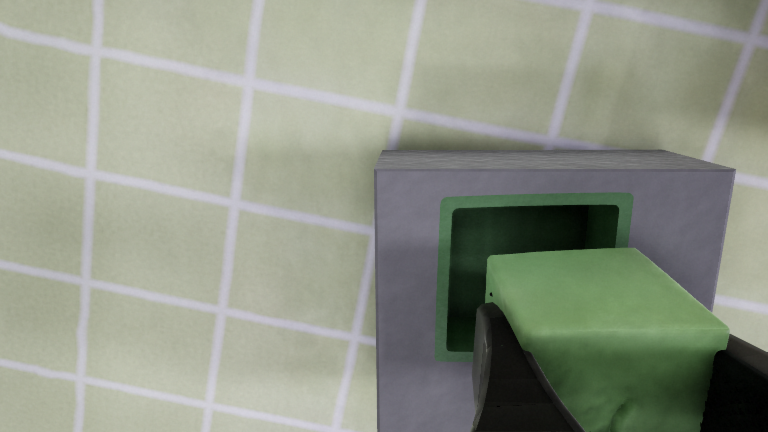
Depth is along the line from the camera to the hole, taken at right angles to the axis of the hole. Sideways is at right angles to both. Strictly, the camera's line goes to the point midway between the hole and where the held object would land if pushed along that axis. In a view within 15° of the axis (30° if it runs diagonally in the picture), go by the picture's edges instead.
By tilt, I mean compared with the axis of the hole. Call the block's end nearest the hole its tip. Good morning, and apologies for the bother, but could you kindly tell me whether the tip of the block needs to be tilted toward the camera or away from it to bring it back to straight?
Away
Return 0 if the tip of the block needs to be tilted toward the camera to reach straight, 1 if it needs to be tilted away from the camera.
1
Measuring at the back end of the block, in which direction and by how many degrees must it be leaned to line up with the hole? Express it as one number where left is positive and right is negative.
+2°
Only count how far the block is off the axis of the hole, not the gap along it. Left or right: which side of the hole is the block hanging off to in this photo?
right
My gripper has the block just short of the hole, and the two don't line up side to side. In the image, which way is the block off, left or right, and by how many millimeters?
Right, 1 mm
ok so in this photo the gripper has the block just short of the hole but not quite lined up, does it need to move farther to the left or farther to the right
farther to the left
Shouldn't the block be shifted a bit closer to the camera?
Yes
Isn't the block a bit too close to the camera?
No
